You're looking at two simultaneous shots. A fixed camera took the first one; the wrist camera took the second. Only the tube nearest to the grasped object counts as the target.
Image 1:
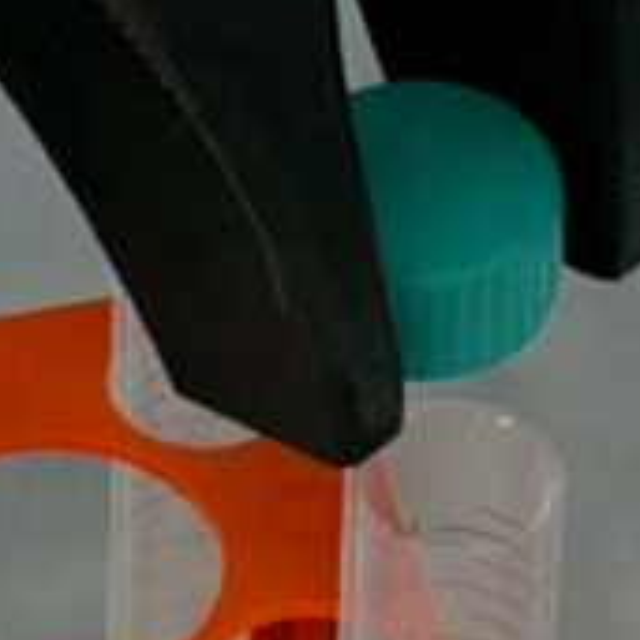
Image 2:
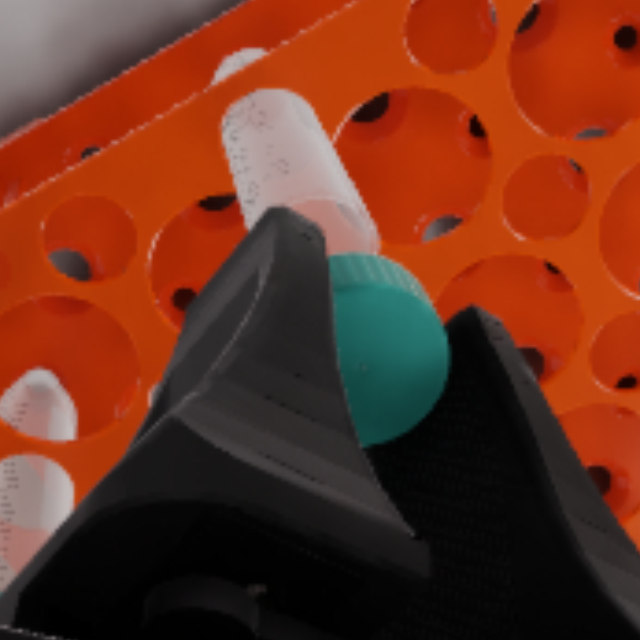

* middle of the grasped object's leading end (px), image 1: [414, 278]
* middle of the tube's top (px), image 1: [455, 478]
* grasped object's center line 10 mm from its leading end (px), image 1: [418, 182]
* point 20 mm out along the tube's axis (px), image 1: [464, 288]
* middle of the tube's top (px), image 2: [317, 250]
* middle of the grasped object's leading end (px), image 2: [347, 333]
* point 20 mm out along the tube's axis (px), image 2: [338, 304]
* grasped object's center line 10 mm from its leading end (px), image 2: [362, 366]
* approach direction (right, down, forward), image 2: [-0.11, -0.16, 0.98]
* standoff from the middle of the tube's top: 21.0 mm
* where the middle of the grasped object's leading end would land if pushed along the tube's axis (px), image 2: [325, 274]
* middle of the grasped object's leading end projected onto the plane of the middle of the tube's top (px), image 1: [406, 478]
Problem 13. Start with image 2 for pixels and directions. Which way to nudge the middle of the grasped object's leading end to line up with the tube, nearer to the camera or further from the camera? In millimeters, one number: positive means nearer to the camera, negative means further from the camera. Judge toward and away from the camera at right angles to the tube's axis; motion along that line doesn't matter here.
+3.7
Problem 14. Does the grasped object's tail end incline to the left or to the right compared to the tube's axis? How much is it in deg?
right, 1 deg
